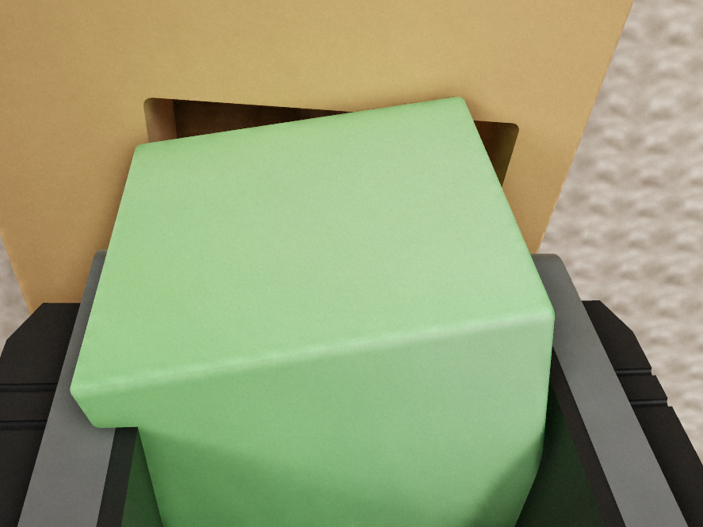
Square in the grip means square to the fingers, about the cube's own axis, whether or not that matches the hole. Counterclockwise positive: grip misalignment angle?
+11.9°
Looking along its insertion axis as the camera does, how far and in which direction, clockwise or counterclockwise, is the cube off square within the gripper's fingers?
It's 11.9° counterclockwise off square in the fingers.
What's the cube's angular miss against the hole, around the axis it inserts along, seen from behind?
13.4 degrees counterclockwise
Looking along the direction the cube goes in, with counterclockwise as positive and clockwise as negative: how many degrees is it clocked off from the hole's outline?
13.4°
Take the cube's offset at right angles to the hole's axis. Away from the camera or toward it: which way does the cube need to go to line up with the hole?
away
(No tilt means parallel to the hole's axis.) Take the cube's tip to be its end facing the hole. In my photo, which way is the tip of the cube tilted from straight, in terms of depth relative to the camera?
Away from the camera
